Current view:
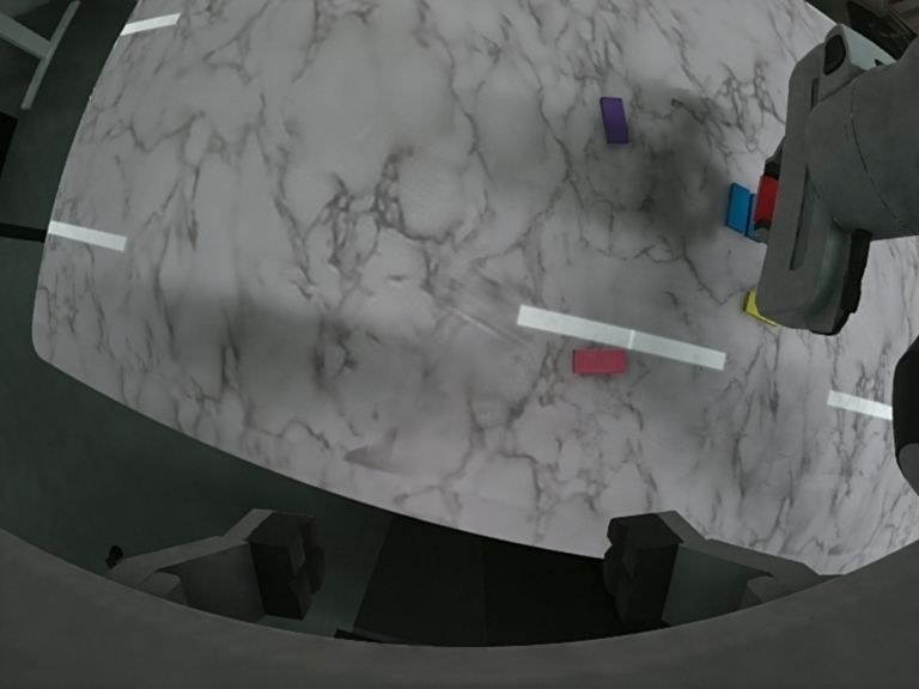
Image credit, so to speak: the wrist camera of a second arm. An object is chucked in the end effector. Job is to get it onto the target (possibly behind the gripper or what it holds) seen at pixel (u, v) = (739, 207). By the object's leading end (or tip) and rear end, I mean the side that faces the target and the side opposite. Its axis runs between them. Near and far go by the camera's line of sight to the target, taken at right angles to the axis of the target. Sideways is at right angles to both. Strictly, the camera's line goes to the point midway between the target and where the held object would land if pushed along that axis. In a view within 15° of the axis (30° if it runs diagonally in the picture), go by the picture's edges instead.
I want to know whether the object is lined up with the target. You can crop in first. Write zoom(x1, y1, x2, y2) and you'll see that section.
zoom(680, 150, 800, 270)
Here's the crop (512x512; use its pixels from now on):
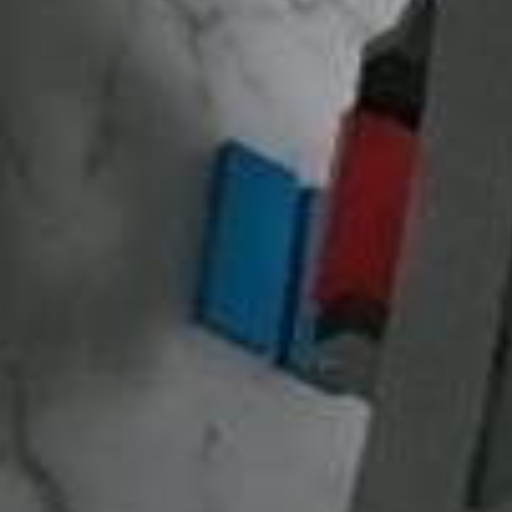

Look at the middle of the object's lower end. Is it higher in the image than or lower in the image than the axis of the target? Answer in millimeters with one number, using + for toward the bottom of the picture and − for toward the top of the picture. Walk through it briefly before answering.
Leading end at (362, 226), target at (255, 243)
Gap along the axis ≈ 37.0 mm
Pushed straight on, it lands at (261, 262)
Its miss has a component of 19.6 px toward the bottom of the picture
Scale that way ≈ 4.74 px/mm
Offset = 19.6 / 4.74 = 4.1 mm
Answer: 4.1

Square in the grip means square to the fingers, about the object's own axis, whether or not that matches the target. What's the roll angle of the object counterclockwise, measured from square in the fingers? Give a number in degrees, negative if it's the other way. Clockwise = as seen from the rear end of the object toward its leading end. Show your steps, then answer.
Across its leading end, its midline runs from (321, 207) to (403, 245)
Square in the fingers, that would run from (321, 208) to (403, 243)
So it's rolled about 2° clockwise
Answer: -2

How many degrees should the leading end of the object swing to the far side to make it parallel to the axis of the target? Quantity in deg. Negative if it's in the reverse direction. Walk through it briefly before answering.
Leading end at (362, 226)
10 mm back along its center line: (381, 214)
If it were straight, that would be at (392, 215)
The difference has a component of 8.5 px to the near side
At about 3.48 px/mm, that's 8.5 / 3.48 = 2.4 mm
Its rear end leans asin(2.4 / 10) = 14° that way, so its leading end points to the far side
Answer: -14

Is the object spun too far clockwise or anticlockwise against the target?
clockwise

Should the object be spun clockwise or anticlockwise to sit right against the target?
anticlockwise

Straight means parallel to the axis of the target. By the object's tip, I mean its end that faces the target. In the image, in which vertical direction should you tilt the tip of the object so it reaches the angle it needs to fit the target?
Up
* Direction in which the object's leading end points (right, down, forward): [0.28, -0.07, 0.96]
